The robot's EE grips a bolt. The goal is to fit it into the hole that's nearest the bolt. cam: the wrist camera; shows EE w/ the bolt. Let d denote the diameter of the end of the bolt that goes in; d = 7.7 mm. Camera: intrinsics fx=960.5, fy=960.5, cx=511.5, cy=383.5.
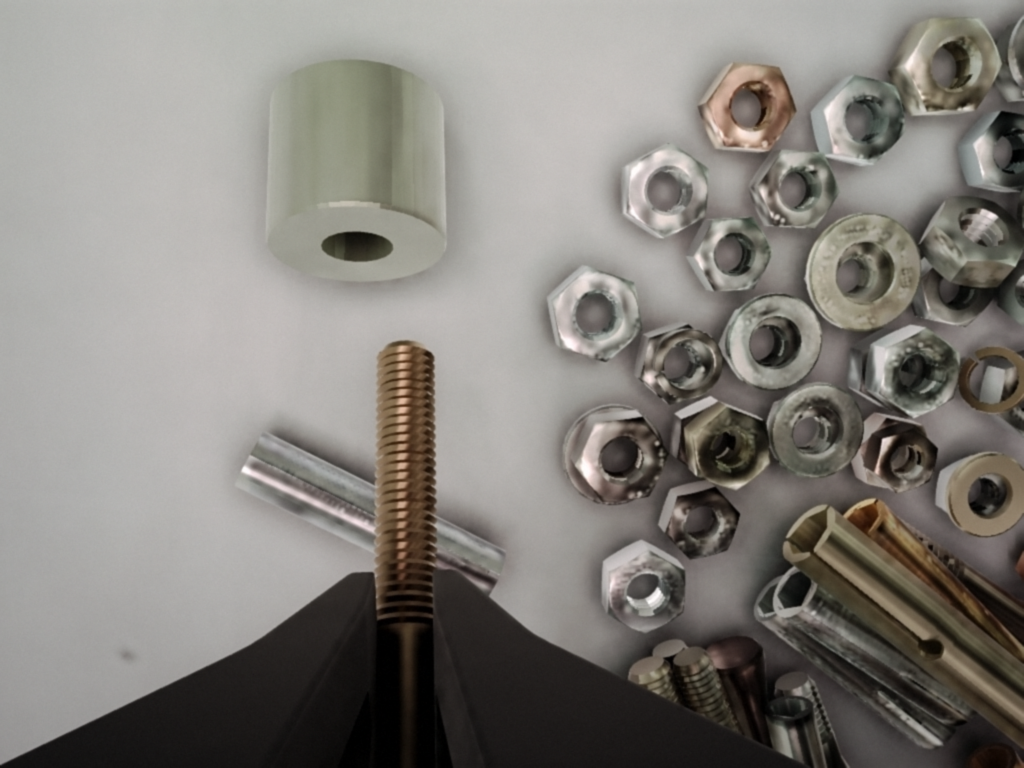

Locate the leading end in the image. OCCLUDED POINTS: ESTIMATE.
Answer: [405, 351]
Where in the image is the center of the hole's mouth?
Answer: [357, 247]
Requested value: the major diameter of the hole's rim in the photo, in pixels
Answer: 73 px
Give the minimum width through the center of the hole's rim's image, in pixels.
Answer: 30 px
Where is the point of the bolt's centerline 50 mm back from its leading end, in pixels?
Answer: [405, 747]
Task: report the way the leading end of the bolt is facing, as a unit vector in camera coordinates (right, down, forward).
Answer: [-0.05, -0.90, 0.43]
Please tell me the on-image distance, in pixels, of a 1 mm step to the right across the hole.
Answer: 7.2
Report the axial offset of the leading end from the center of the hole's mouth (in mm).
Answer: 17 mm
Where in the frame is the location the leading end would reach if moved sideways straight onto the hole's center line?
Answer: [356, 359]
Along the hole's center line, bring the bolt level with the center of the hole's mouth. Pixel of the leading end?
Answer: [404, 237]
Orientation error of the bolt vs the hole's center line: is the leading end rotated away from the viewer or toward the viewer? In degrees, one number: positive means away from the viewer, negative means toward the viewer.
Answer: 8.7
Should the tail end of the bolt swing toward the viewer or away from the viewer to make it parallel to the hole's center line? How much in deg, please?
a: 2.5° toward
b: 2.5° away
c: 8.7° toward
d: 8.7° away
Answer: d
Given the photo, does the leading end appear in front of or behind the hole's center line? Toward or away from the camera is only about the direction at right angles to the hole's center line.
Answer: In front
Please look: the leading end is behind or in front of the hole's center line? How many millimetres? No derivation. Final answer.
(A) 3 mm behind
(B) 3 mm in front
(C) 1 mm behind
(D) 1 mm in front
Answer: B
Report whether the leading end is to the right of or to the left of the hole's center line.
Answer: Right
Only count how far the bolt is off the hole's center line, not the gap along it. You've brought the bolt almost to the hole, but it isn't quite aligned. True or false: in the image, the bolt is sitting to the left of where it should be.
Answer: False
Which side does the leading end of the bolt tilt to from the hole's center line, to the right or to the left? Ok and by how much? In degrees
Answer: Right, 0.7°
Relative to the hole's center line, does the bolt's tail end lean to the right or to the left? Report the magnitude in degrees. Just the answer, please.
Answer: Left, 0.7°
